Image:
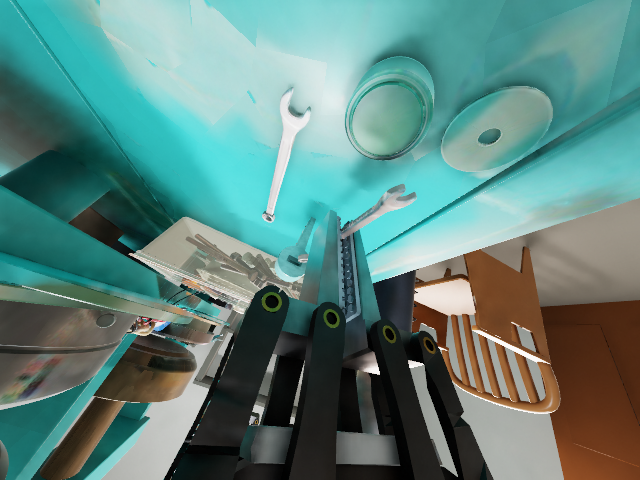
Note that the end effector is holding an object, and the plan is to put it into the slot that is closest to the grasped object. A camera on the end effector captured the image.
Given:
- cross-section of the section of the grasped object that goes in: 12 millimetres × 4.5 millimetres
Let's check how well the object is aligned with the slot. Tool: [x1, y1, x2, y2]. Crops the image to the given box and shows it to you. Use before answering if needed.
[260, 200, 360, 300]
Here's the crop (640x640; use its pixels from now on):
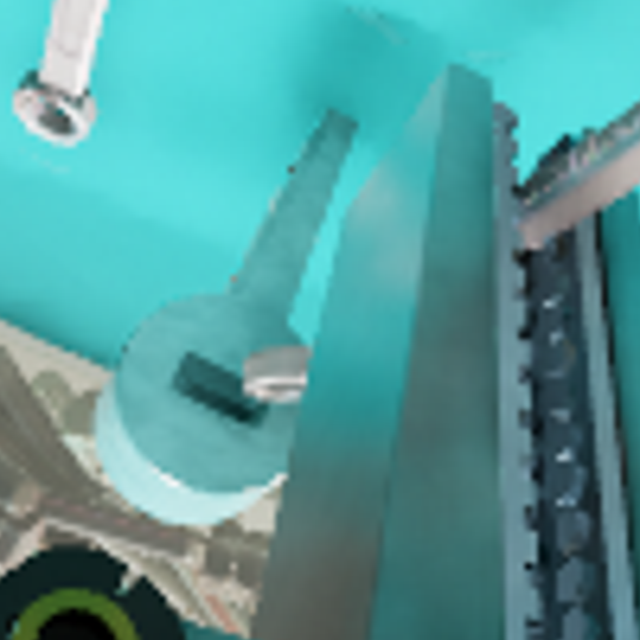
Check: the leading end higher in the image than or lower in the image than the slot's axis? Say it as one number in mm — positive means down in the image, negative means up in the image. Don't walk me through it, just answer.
-1.4
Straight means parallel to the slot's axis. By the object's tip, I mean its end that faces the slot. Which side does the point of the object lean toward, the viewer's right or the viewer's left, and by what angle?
The viewer's left, 4.0°
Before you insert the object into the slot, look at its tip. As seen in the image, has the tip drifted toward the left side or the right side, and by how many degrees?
The left side, 4.0 degrees
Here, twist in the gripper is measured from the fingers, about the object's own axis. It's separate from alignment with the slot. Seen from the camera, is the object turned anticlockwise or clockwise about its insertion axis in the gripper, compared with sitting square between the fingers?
Anticlockwise
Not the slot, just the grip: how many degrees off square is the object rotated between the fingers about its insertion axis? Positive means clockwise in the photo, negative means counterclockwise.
-18.1°
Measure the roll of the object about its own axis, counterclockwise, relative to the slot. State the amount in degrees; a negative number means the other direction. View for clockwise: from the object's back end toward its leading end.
25.5
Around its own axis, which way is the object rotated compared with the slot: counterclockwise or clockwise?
counterclockwise
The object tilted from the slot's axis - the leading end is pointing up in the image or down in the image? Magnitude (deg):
up, 3.4 deg
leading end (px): (274, 383)
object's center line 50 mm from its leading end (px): (438, 272)
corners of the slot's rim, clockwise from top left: (185, 350), (274, 392), (258, 430), (167, 388)
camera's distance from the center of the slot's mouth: 16.7 cm
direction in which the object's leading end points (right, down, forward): [-0.41, 0.32, 0.85]
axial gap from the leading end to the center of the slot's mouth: 1.3 mm
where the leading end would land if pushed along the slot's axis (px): (271, 386)
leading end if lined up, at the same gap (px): (224, 387)
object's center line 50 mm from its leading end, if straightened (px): (407, 240)
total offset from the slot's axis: 7.1 mm
